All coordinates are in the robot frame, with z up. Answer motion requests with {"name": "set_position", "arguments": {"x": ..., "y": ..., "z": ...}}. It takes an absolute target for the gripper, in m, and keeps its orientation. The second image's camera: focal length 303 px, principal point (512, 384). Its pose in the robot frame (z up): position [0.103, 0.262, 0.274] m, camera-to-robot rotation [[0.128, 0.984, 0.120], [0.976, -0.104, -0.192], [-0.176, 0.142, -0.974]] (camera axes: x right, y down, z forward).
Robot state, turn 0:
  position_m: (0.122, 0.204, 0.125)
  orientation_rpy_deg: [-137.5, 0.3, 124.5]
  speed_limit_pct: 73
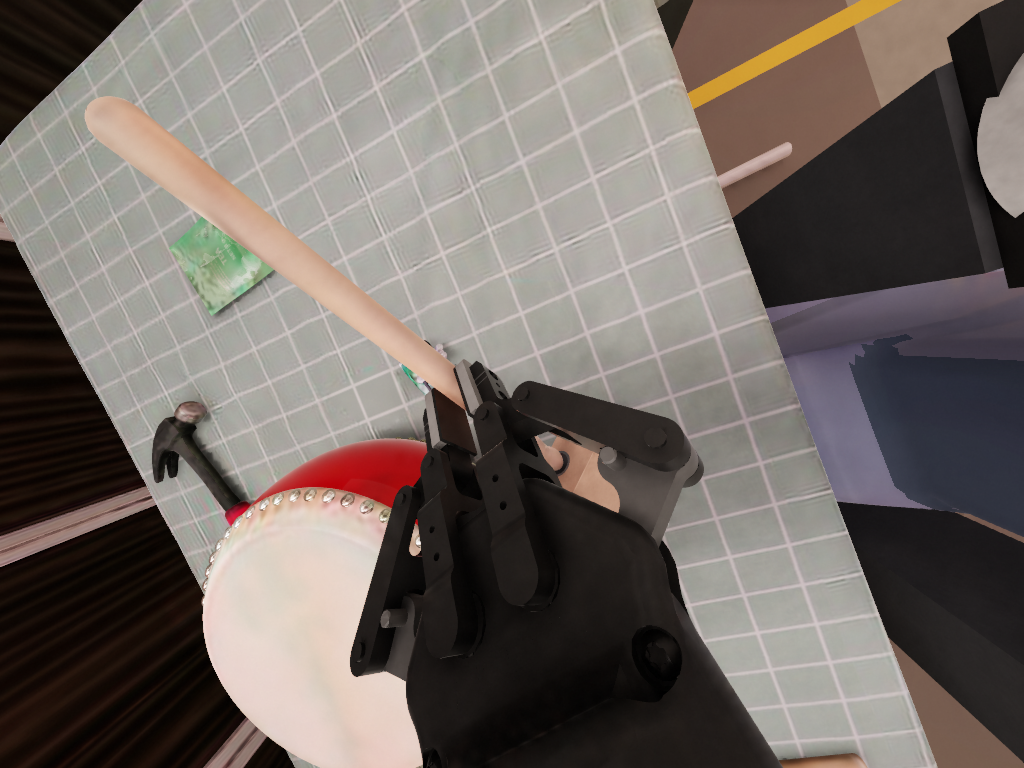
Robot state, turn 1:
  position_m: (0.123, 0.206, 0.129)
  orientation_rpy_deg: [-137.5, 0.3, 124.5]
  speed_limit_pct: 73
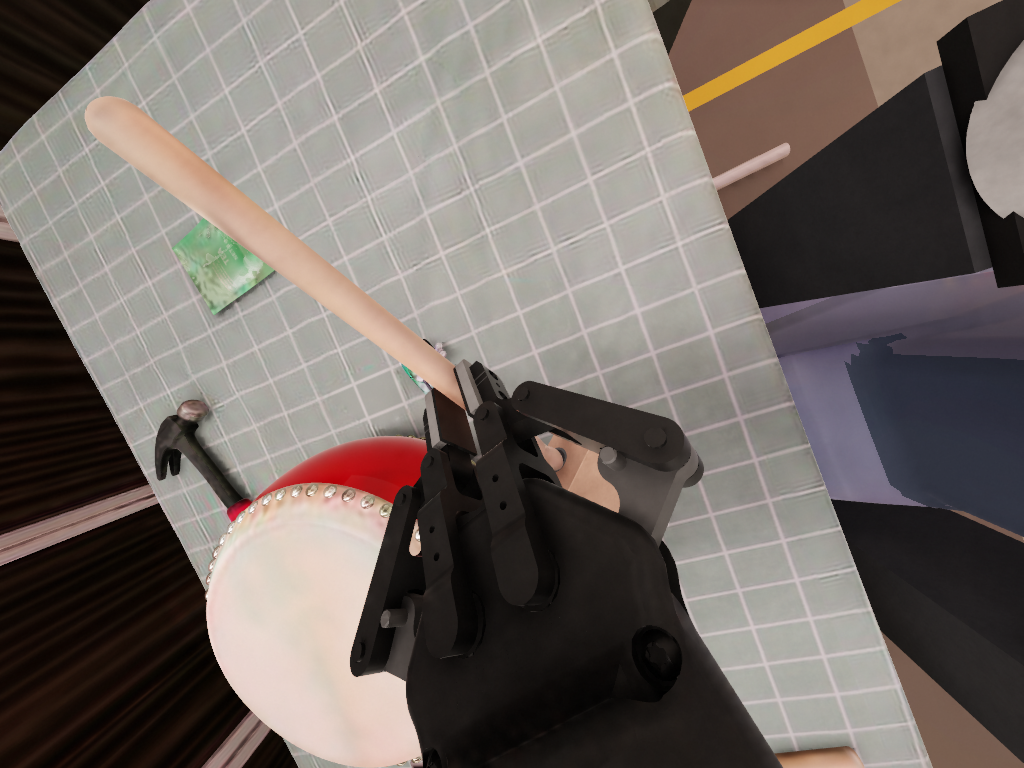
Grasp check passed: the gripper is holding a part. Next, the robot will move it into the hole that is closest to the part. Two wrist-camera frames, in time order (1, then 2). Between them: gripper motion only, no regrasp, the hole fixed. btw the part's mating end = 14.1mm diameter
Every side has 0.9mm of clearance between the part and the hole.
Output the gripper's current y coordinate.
0.206 m
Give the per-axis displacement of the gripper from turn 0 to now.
(0.001, 0.002, 0.004)
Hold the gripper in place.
{"name": "set_position", "arguments": {"x": 0.123, "y": 0.206, "z": 0.129}}
